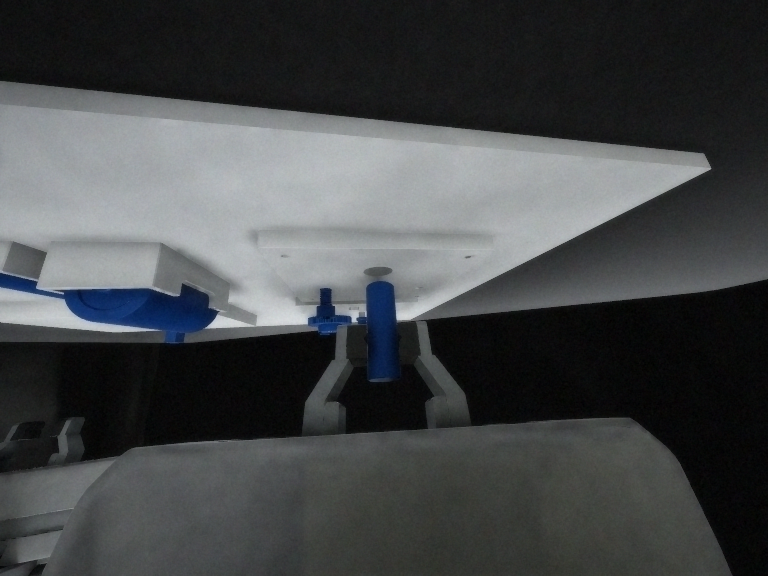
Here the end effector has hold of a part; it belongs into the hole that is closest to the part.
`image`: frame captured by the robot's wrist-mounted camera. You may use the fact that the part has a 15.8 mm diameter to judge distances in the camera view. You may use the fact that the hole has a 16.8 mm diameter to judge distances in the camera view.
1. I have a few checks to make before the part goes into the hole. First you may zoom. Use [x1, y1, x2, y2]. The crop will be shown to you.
[300, 250, 450, 400]
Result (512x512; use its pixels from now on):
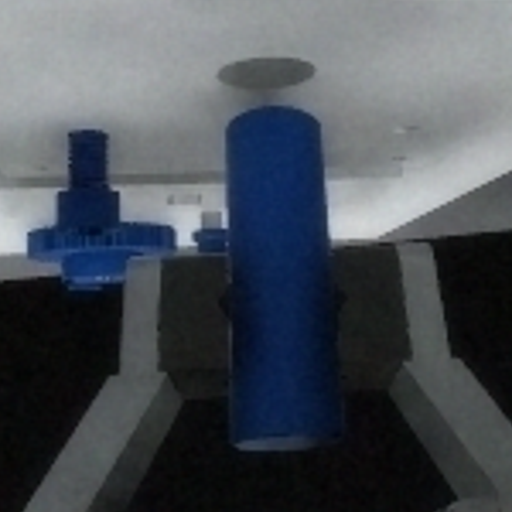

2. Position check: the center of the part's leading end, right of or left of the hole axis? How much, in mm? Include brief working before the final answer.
Leading end at (272, 128), hole at (266, 74)
Gap along the axis ≈ 9.7 mm
Pushed straight in, it lands at (269, 72)
Its miss has a component of 3.3 px right
Scale that way ≈ 5.92 px/mm
Offset = 3.3 / 5.92 = 0.6 mm
Final answer: 0.6 mm right

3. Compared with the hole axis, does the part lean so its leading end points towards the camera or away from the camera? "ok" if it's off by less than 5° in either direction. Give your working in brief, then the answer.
If it were straight, the part would be seen about 75° from end-on
It's seen about 62° from end-on
Its back end leans 75 - 62 = 13° towards the camera, so its leading end points away from the camera
Final answer: Away

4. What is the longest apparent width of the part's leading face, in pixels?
96

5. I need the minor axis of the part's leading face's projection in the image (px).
45

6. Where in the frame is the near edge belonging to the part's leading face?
(271, 104)

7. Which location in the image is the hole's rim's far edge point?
(267, 89)

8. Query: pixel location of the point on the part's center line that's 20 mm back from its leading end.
(278, 242)

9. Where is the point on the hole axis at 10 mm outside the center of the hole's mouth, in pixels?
(269, 131)

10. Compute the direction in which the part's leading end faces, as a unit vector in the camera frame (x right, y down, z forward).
[-0.05, -0.88, 0.47]
